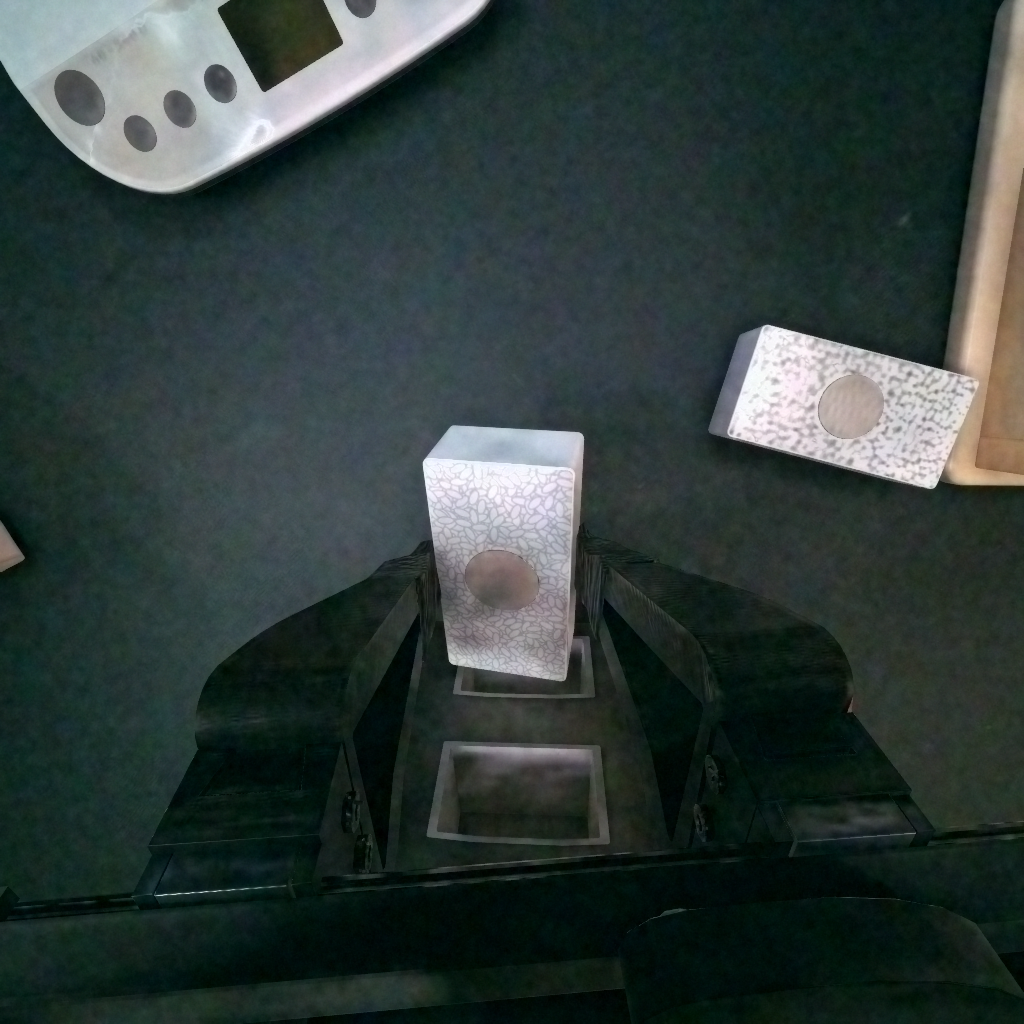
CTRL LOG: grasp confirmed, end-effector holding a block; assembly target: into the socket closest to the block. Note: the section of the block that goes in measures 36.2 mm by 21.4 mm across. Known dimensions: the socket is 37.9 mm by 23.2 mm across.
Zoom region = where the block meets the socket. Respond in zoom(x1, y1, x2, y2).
zoom(320, 360, 700, 740)
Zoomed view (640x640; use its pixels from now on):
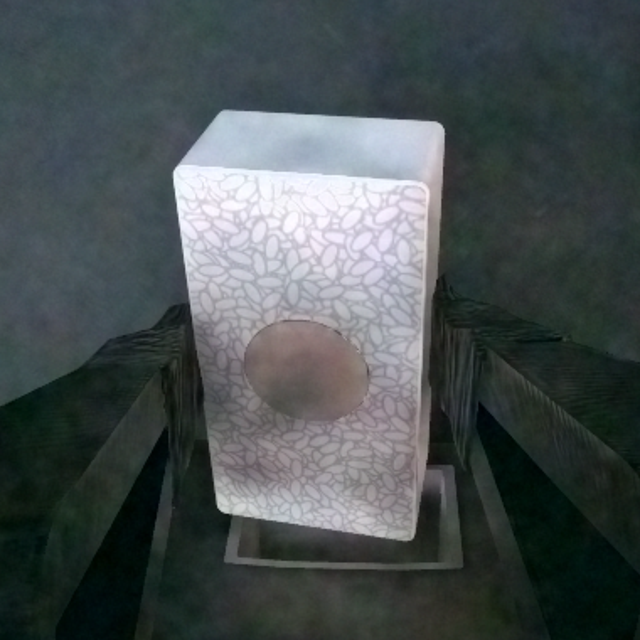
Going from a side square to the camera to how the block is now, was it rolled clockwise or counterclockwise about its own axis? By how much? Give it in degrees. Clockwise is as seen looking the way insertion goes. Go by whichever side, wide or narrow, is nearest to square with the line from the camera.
clockwise, 13.9°
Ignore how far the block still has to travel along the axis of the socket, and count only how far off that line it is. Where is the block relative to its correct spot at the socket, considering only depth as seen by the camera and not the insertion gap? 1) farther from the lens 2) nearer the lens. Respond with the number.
1
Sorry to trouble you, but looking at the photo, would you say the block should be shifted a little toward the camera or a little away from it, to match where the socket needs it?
toward
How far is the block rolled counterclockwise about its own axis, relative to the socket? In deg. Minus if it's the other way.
-9.1
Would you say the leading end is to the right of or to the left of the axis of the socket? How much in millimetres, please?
left, 3 mm
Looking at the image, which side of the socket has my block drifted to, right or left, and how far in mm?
Left, 3 mm
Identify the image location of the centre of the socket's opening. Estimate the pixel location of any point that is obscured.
(344, 512)
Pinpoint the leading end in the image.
(325, 485)
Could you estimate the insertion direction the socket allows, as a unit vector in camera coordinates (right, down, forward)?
[0.03, 0.86, 0.51]
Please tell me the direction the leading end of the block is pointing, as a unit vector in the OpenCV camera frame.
[0.03, 0.85, 0.53]
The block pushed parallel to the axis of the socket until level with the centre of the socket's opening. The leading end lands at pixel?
(326, 502)
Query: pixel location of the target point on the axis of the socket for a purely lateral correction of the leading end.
(344, 495)
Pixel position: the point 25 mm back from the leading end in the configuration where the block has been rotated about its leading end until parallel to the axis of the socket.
(321, 380)
